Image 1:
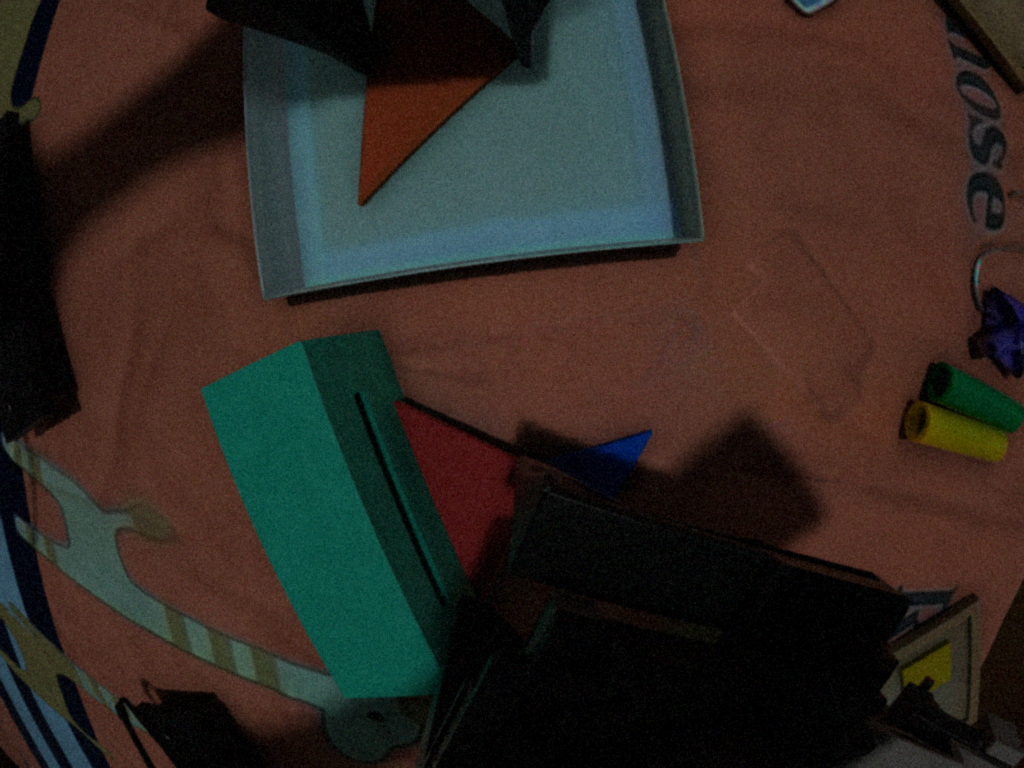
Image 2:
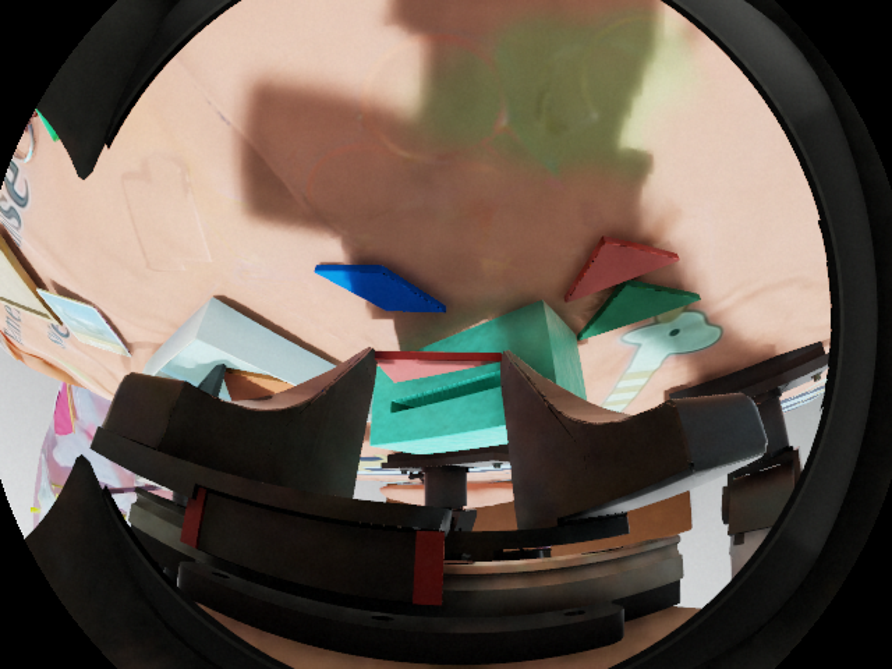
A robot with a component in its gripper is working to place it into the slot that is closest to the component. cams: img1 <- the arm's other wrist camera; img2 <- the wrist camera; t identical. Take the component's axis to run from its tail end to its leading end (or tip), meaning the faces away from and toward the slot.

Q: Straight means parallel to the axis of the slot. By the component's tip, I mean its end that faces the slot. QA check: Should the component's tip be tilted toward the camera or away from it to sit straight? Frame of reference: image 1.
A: The tip should be tilted 7° toward the camera.

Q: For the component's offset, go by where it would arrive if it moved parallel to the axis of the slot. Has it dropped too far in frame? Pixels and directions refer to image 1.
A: Yes

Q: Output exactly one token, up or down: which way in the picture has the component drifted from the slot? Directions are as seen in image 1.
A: down

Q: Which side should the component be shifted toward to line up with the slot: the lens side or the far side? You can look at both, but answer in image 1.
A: the lens side

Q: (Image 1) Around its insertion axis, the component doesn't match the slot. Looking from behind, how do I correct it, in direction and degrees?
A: Counter-clockwise by 7°

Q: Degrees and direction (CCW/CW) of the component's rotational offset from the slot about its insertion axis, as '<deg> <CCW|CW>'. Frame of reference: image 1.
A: 7 CW

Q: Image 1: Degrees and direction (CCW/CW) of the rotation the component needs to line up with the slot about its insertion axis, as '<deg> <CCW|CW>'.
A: 7 CCW

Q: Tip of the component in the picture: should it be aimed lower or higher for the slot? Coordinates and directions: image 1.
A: higher

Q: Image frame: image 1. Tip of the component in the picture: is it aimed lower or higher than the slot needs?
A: lower
